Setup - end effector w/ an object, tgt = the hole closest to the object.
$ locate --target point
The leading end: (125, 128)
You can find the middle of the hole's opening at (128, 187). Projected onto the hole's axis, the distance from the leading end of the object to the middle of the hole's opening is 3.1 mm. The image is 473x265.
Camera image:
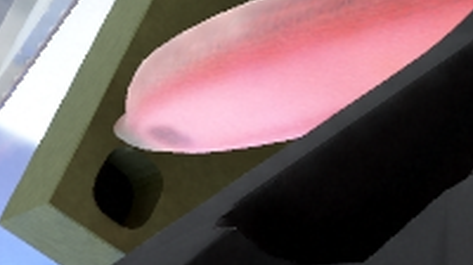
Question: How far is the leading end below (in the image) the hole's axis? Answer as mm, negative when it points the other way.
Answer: -10.1
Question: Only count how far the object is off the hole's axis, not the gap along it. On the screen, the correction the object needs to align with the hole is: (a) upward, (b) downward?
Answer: (b) downward
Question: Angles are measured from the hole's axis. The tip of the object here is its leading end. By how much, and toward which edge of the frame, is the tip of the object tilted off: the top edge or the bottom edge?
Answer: 2° toward the top edge
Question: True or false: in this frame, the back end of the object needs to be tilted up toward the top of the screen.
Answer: True
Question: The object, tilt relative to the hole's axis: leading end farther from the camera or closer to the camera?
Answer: Farther
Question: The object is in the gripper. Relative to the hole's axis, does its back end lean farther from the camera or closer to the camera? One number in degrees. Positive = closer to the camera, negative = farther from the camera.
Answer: 7
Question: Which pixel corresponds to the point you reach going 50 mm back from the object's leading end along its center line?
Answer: (266, 78)
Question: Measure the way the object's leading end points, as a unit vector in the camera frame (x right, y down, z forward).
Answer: [-0.58, 0.21, 0.79]
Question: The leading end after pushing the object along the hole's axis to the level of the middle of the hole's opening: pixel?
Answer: (116, 132)
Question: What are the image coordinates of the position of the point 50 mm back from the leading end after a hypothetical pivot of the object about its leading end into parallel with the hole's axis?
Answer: (289, 56)
